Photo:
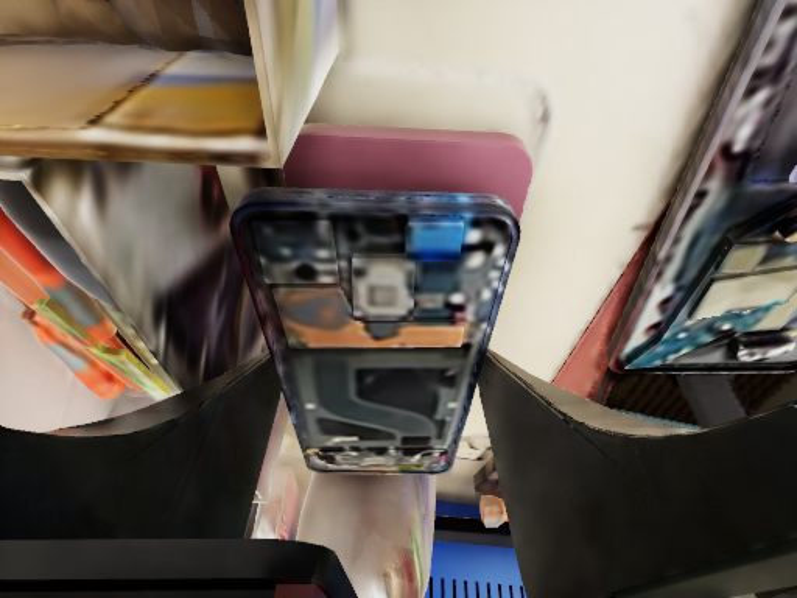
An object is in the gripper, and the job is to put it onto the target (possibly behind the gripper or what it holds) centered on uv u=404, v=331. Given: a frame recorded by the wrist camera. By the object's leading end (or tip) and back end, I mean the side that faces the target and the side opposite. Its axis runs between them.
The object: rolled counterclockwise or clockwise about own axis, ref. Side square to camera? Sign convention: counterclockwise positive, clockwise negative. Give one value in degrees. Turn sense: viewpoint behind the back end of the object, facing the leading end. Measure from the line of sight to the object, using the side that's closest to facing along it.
+1

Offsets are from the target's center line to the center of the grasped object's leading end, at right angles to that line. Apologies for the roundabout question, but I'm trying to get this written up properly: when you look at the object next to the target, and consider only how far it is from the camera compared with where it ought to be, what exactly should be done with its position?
Move it closer to the camera

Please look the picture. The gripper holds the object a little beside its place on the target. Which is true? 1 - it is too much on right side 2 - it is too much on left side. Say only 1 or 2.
2

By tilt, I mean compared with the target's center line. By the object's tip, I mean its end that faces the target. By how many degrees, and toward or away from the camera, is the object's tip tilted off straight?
3 degrees, away from the camera.

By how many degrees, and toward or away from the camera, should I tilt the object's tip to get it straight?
3 degrees, toward the camera.

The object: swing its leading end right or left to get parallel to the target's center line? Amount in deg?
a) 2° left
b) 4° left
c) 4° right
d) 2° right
c

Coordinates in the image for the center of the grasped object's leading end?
(379, 372)

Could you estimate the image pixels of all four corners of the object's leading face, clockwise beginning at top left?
(229, 185), (521, 189), (448, 459), (310, 461)

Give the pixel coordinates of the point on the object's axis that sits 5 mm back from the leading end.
(379, 383)

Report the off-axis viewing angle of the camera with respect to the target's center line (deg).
52

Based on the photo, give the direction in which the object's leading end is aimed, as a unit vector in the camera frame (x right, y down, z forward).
[-0.02, -0.70, 0.71]

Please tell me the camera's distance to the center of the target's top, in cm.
16.3 cm

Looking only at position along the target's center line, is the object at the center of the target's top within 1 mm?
no

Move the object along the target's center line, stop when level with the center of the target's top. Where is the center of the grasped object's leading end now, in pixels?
(382, 341)
